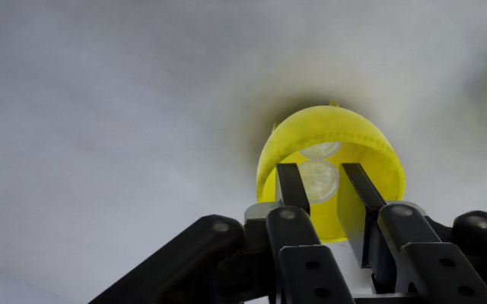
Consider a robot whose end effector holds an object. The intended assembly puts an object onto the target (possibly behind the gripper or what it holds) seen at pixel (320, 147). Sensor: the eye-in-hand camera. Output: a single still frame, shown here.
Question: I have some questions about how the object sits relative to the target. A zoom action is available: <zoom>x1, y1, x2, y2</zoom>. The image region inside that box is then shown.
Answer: <zoom>220, 90, 370, 240</zoom>
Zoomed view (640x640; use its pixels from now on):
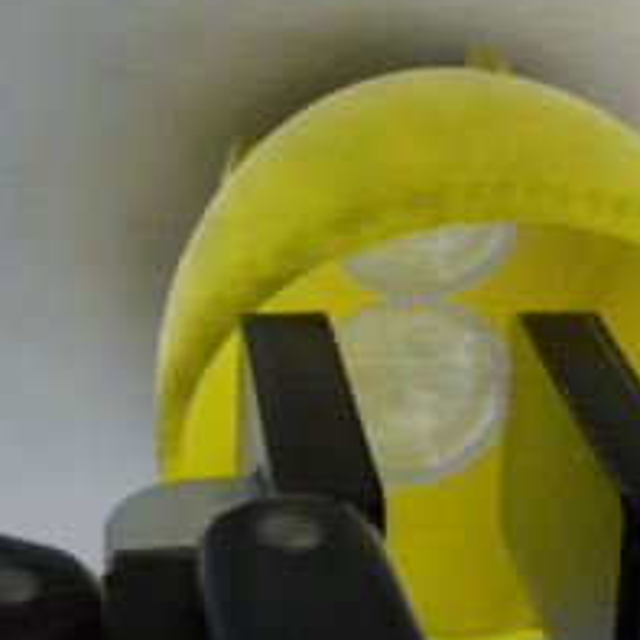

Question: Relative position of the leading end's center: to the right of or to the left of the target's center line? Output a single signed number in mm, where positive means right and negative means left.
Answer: -5.0

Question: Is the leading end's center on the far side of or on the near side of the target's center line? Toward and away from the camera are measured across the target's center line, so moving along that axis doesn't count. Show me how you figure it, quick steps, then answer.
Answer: Leading end at (398, 373), target at (427, 247)
Gap along the axis ≈ 25.5 mm
Pushed straight on, it lands at (366, 200)
Its miss has a component of 58.2 px to the near side
Scale that way ≈ 7.82 px/mm
Offset = 58.2 / 7.82 = 7.4 mm
Answer: near side

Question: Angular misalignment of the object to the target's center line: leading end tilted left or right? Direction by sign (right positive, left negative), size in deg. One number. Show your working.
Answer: Leading end at (398, 373)
10 mm back along its center line: (416, 449)
If it were straight, that would be at (414, 452)
The difference has a component of 3.3 px right
At about 11.96 px/mm, that's 3.3 / 11.96 = 0.3 mm
Its back end leans asin(0.3 / 10) = 2° that way, so its leading end points left
Answer: -2
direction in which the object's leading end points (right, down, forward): [-0.03, -0.61, 0.79]
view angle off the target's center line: 40°
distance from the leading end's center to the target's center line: 8.9 mm
